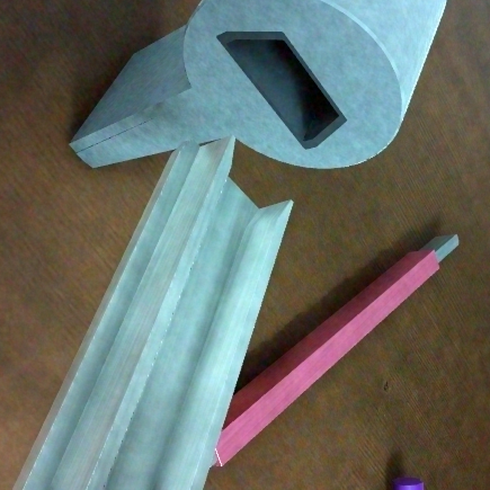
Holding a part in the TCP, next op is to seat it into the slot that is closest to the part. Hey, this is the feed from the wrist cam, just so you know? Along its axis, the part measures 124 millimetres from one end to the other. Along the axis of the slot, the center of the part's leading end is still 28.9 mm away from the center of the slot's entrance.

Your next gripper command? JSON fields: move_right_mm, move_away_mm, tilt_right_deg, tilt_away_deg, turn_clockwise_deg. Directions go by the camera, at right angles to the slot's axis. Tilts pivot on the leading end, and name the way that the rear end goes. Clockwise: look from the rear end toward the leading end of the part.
{"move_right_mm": -0.2, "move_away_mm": -0.2, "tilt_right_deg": -5, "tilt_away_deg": 4, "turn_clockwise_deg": 0}
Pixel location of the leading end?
(243, 176)
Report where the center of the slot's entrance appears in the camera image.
(288, 87)
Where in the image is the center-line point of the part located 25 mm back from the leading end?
(208, 268)
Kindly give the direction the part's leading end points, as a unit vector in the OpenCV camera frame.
[0.25, -0.75, 0.61]
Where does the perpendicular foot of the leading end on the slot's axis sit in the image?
(243, 175)
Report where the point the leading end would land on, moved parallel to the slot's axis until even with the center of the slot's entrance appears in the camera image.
(288, 88)
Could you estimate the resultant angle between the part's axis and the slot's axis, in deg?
6
